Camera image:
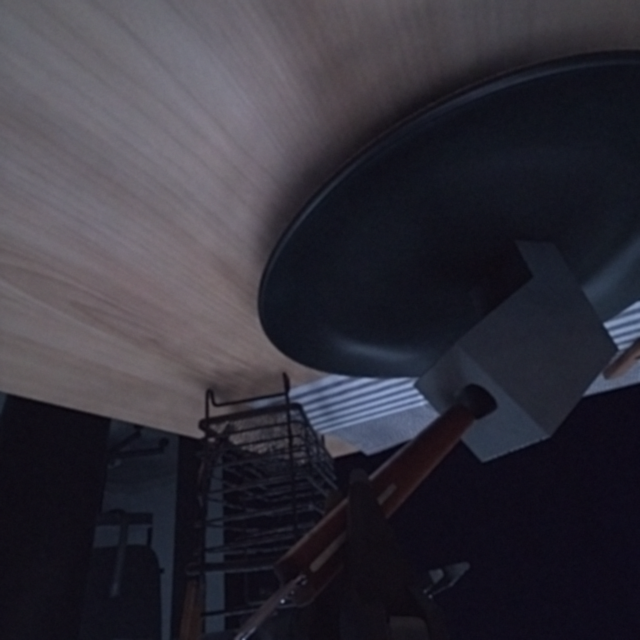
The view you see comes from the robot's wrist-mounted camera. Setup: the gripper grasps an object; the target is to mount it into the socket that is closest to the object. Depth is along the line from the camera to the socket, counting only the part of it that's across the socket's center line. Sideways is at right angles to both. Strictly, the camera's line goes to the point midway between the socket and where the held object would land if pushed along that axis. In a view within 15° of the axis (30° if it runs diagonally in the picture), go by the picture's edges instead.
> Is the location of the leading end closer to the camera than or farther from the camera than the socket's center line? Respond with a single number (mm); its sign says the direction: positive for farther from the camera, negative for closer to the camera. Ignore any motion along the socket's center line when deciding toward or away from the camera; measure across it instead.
+13.6
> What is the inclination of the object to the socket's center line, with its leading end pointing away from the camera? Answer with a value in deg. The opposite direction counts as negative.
+22.1
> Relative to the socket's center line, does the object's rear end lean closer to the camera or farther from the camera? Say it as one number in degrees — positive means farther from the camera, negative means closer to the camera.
-22.1
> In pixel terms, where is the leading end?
(457, 418)
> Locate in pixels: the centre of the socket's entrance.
(475, 401)
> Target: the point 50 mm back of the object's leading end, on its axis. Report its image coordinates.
(396, 478)
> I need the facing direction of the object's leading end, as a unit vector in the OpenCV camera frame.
[0.66, -0.21, 0.72]
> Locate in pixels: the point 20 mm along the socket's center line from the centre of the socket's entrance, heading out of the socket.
(445, 431)
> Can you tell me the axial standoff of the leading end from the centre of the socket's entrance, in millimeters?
3.2 mm
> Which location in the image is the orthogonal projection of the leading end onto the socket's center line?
(471, 405)
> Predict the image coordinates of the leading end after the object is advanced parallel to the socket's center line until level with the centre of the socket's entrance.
(461, 413)
